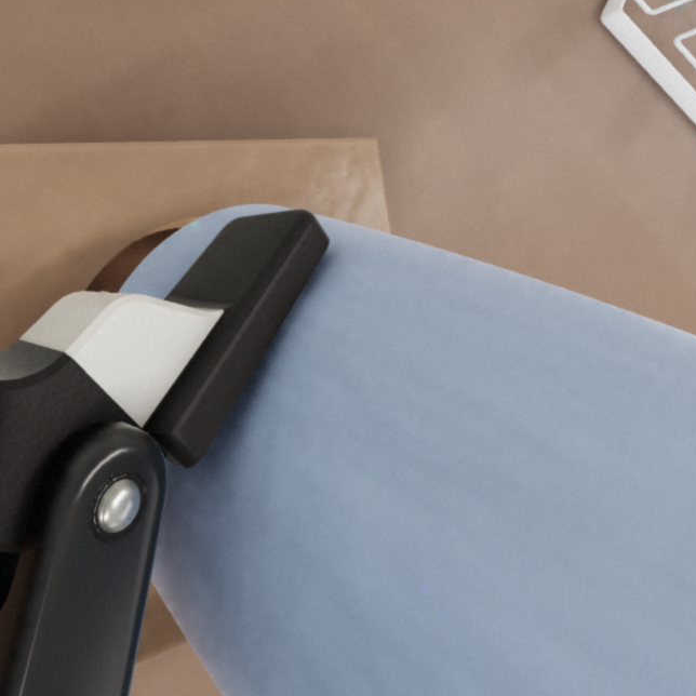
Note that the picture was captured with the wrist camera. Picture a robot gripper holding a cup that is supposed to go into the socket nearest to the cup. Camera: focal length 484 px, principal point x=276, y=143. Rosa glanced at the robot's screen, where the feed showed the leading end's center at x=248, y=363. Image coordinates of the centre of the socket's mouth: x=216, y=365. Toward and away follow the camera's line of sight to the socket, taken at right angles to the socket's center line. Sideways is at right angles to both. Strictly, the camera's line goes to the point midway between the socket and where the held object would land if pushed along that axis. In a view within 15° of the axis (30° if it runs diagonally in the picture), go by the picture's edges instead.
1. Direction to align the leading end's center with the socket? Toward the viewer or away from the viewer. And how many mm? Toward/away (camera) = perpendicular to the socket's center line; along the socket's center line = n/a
0.5 mm toward

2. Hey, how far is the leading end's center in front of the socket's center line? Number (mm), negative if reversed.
-0.5

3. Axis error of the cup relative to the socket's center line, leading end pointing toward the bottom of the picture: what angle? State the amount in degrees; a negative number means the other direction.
-4

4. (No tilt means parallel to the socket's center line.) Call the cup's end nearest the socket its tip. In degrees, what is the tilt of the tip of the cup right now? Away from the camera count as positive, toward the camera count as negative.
-16°

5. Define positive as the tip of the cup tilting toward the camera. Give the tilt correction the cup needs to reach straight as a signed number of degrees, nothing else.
-16
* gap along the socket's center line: 21.0 mm
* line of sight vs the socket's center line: 18°
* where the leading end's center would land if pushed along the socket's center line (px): x=224, y=352
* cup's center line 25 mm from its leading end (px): x=310, y=406
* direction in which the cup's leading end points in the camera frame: [-0.55, 0.03, 0.83]
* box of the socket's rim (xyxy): [52, 216, 346, 543]
